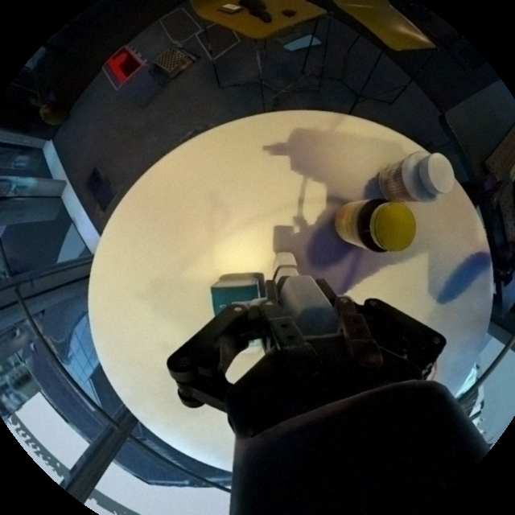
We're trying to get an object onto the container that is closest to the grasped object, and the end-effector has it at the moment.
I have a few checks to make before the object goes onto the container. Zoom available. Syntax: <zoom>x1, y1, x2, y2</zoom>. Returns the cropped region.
<zoom>220, 250, 340, 370</zoom>
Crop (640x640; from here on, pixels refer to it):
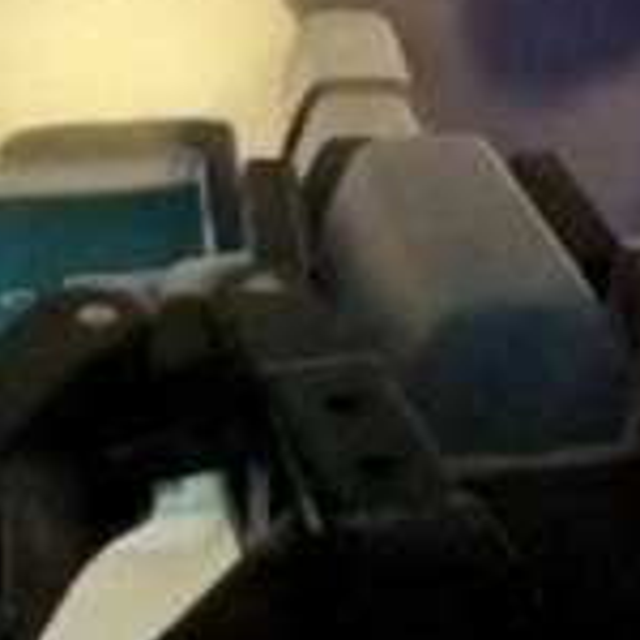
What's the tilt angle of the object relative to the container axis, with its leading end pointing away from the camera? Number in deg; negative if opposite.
-7
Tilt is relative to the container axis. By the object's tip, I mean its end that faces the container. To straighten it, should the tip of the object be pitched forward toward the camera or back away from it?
The tip should be pitched back away from the camera.
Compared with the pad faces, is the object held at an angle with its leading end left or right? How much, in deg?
left, 3 degrees
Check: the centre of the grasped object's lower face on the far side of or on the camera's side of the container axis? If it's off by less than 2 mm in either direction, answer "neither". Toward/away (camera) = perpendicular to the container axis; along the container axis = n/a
neither
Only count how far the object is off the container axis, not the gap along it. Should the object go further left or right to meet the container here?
left
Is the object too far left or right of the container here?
right
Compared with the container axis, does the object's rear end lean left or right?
right
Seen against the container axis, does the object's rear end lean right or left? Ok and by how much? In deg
right, 6 degrees
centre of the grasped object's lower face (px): (413, 288)
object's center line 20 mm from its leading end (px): (448, 368)
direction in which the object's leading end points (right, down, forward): [-0.04, -0.28, 0.96]
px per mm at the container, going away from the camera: 6.2
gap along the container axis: 12.5 mm
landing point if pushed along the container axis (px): (406, 254)
